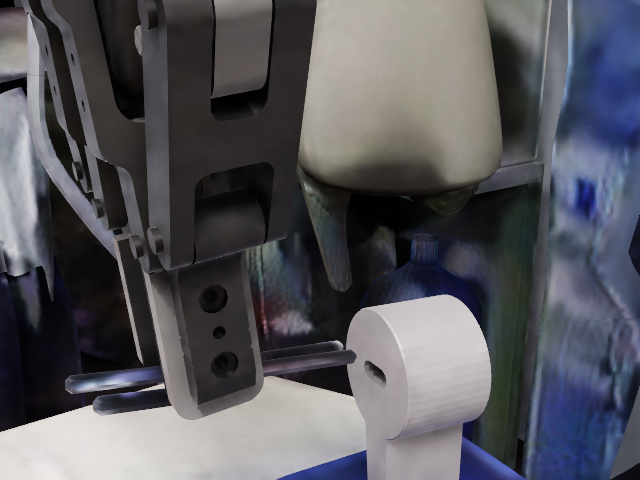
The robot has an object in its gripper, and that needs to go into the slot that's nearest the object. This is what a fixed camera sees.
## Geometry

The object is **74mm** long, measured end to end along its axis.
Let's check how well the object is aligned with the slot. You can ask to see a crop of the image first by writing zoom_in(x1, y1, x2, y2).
zoom_in(180, 220, 400, 440)
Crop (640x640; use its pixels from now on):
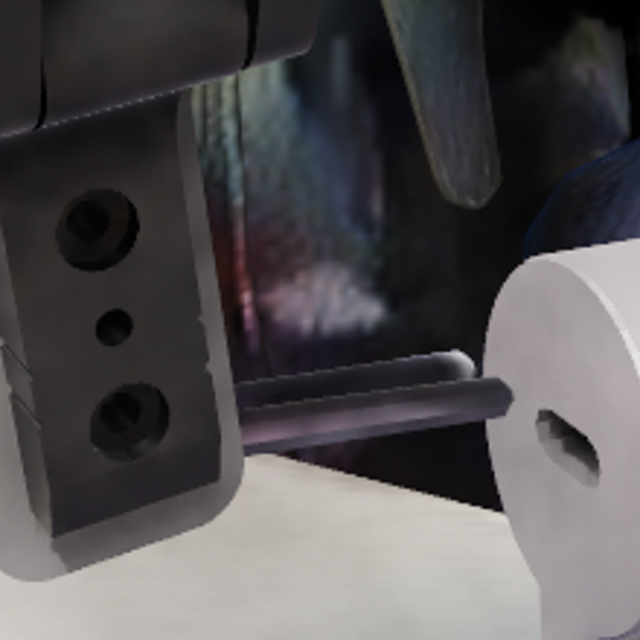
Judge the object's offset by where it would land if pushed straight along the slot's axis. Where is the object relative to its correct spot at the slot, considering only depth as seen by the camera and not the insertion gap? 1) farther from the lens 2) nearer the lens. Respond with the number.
2
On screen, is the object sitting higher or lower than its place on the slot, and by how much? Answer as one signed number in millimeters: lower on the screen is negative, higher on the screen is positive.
+7.4 mm
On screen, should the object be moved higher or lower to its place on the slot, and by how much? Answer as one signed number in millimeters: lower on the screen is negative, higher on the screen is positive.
-7.4 mm
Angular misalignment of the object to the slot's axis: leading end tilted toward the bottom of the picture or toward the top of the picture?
Down
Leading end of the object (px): [490, 381]
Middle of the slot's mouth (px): [567, 447]
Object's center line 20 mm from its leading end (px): [293, 410]
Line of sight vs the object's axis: 65°
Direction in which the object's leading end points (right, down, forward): [0.91, -0.08, 0.41]
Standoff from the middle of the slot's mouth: 8.4 mm
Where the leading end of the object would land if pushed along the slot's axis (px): [569, 366]
